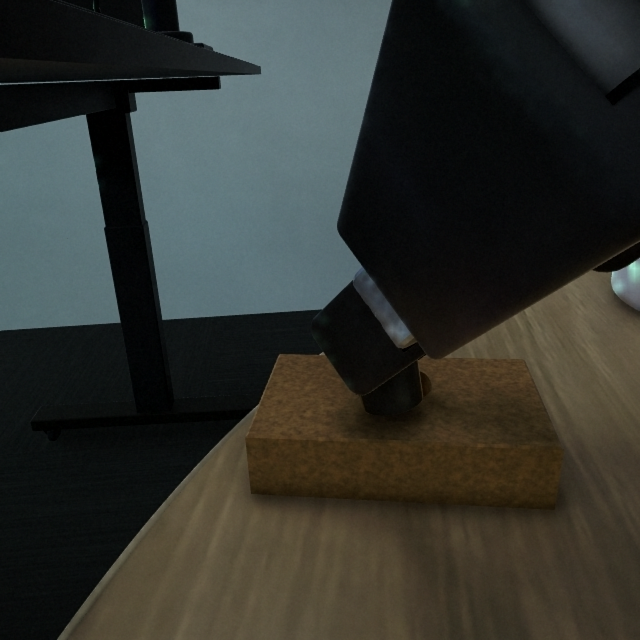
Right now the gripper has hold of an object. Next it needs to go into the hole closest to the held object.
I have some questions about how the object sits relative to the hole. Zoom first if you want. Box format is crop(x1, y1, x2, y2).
crop(310, 320, 480, 490)
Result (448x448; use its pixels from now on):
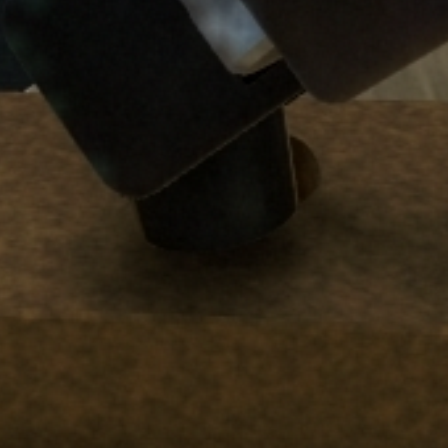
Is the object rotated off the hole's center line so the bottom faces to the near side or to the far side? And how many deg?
near side, 8°
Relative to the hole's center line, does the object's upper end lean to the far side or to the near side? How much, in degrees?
far side, 8°
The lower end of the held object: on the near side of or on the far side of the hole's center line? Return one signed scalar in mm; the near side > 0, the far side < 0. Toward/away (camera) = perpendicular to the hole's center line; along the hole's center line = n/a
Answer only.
+15.4
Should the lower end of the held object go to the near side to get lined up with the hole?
no
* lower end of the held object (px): [219, 217]
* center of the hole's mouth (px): [212, 167]
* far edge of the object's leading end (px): [221, 185]
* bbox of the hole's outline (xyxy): [106, 117, 321, 223]
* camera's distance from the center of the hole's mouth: 16.7 cm
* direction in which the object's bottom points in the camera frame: [0.23, 0.94, 0.24]
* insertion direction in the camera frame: [0.04, 0.92, 0.40]
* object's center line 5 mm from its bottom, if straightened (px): [219, 172]
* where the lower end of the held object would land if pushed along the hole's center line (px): [218, 245]
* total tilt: 15°
